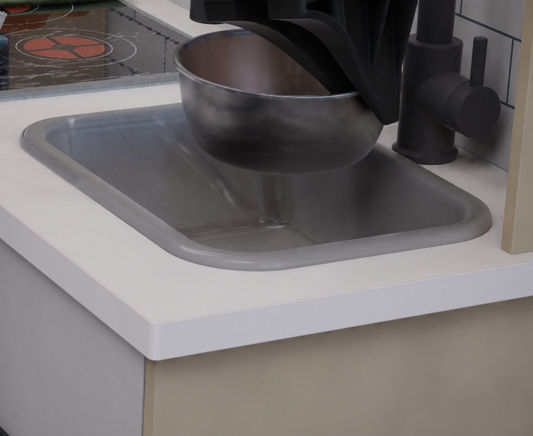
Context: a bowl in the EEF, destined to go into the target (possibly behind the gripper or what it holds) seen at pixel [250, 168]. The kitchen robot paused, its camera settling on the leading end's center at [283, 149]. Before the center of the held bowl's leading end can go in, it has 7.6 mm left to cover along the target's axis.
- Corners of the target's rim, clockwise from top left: [22, 124], [278, 96], [501, 216], [216, 259]
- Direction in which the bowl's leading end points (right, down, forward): [-0.04, 0.93, 0.36]
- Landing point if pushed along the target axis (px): [282, 162]
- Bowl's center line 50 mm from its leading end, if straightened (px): [288, 58]
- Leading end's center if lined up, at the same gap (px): [251, 154]

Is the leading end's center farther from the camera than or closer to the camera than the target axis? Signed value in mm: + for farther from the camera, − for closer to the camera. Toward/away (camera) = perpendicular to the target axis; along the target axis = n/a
12

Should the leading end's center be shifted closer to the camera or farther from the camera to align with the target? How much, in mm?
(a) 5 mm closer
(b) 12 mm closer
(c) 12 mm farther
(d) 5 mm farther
b

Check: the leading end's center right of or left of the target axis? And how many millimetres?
Right, 16 mm

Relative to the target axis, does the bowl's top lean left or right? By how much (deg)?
Left, 1°

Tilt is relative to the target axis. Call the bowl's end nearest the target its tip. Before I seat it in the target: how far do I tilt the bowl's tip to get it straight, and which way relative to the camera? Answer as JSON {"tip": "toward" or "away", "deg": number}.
{"tip": "toward", "deg": 2}

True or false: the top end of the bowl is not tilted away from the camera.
True
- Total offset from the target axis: 21 mm
